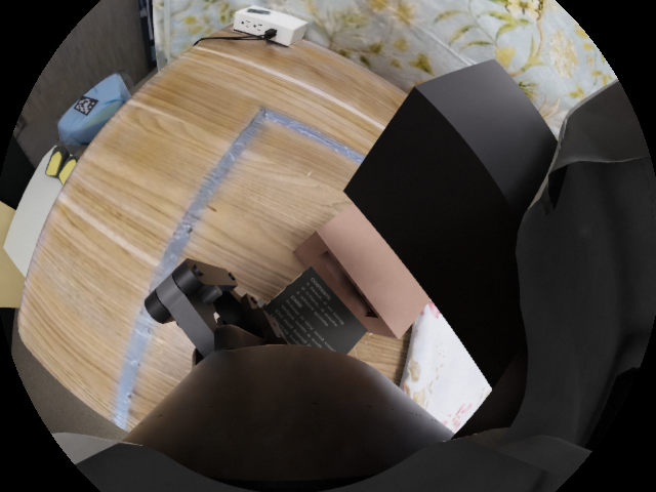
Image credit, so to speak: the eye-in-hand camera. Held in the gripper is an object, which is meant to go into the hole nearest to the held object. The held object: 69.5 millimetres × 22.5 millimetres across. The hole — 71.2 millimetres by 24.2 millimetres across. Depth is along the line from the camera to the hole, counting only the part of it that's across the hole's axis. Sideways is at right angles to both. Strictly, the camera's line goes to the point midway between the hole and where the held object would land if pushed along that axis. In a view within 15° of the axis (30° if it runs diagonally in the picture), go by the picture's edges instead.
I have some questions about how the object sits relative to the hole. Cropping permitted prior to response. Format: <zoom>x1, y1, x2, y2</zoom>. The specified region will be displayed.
<zoom>240, 240, 390, 390</zoom>
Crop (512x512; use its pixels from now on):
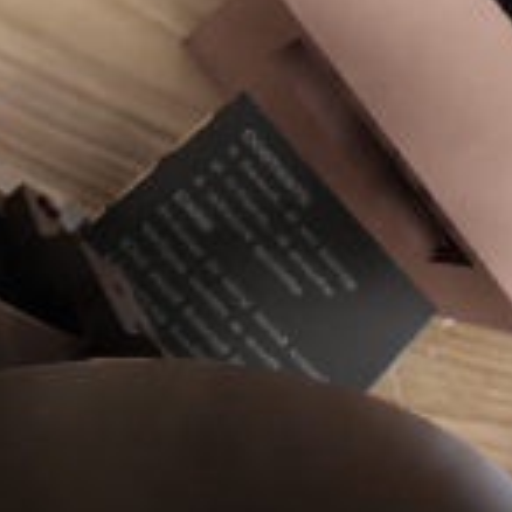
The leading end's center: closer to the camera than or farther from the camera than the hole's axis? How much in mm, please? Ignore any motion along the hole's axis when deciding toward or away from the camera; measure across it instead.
Hard to tell from this view: somewhere between 9 mm closer and 1 mm farther. I'd look again from closer, or from another side.
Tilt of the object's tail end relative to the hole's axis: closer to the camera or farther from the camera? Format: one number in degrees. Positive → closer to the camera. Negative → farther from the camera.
2.9
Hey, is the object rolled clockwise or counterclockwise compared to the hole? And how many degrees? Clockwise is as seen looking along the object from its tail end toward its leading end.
Counterclockwise, 3.4°
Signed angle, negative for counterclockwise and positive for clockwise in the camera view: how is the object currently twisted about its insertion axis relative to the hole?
-3.4°
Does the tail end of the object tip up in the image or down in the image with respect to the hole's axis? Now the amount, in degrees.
Down, 2.8°
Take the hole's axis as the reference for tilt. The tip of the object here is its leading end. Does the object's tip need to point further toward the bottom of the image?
Yes
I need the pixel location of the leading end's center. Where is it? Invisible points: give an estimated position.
(326, 208)
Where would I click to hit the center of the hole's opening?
(369, 160)
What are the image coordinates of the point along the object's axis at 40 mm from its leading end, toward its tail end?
(207, 325)
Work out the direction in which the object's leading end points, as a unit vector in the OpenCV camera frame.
[0.67, -0.58, 0.46]
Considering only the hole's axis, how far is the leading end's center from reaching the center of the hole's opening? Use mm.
17 mm
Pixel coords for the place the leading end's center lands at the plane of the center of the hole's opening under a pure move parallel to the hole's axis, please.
(375, 163)
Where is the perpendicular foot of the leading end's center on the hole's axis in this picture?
(320, 204)
